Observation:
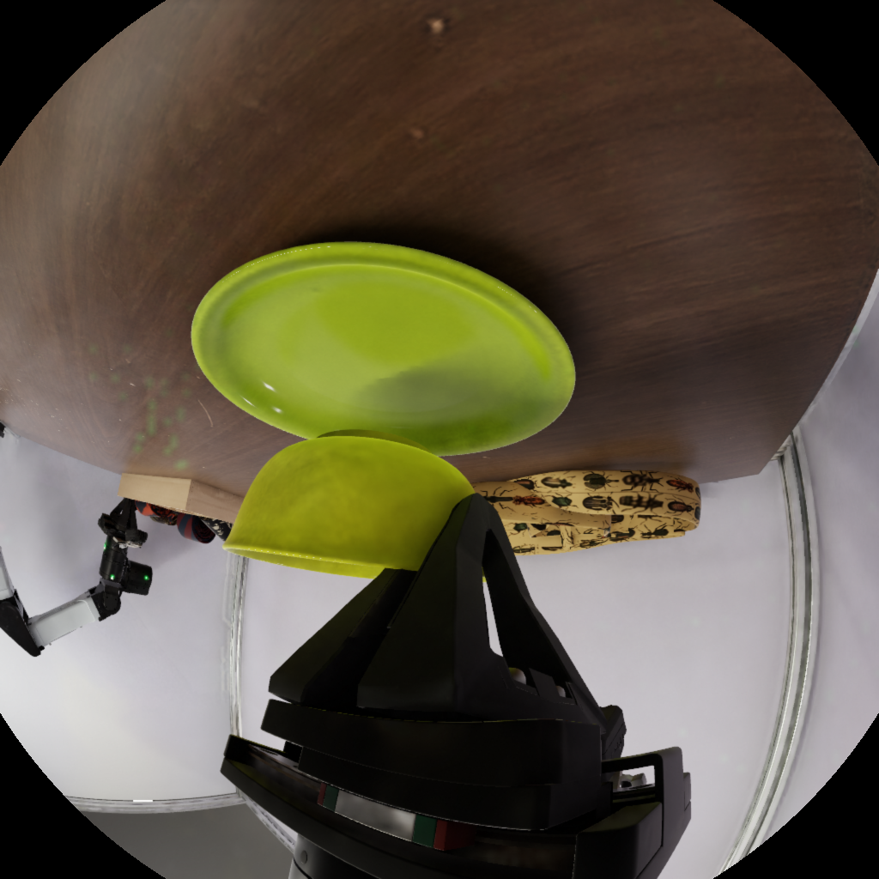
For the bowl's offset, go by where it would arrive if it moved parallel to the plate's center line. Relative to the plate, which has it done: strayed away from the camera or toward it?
away

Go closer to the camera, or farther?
Closer.

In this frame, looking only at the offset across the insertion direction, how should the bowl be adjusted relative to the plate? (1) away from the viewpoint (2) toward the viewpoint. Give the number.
2

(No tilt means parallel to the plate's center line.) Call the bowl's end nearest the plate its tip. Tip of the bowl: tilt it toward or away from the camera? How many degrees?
Toward, 5°

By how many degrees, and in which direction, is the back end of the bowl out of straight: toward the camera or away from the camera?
5°, toward the camera

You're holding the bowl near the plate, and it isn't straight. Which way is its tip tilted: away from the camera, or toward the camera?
away

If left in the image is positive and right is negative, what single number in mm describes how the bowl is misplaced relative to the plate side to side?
-2 mm
